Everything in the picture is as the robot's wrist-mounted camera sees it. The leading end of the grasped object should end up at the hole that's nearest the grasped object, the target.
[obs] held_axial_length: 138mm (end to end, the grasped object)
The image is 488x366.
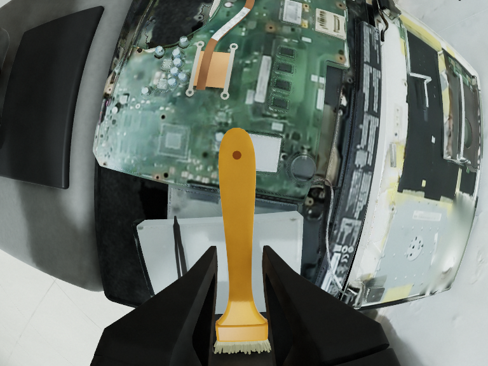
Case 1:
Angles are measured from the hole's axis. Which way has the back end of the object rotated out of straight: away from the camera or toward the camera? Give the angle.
Away from the camera, 7°
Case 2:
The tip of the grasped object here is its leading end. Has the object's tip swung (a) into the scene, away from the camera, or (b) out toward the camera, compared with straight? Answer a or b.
b
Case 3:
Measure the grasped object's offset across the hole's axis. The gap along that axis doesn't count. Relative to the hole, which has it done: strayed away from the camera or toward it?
toward
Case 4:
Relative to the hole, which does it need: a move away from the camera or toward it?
away
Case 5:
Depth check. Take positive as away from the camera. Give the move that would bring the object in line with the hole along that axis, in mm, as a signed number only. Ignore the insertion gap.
+6
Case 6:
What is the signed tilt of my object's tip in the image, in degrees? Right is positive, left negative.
-2°
